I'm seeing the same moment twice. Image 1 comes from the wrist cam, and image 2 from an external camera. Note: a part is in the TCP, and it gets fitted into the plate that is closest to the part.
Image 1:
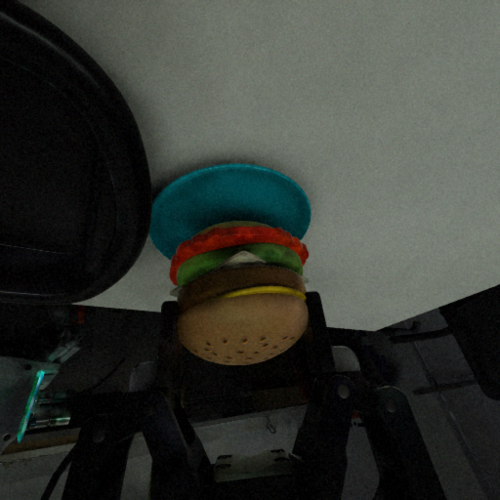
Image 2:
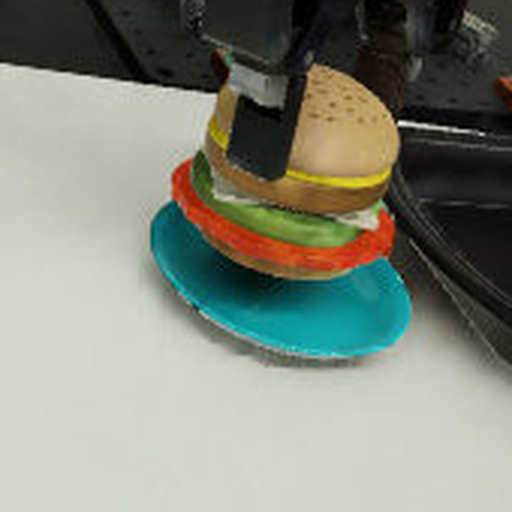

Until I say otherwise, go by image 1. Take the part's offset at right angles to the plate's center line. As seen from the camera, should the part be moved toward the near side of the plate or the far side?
near
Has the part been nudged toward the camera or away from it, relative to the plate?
Away from it
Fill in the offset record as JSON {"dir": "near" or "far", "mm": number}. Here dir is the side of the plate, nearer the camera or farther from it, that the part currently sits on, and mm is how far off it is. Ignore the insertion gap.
{"dir": "far", "mm": 6.3}
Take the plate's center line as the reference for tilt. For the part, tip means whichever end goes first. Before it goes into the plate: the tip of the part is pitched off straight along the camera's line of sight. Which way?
Toward the lens
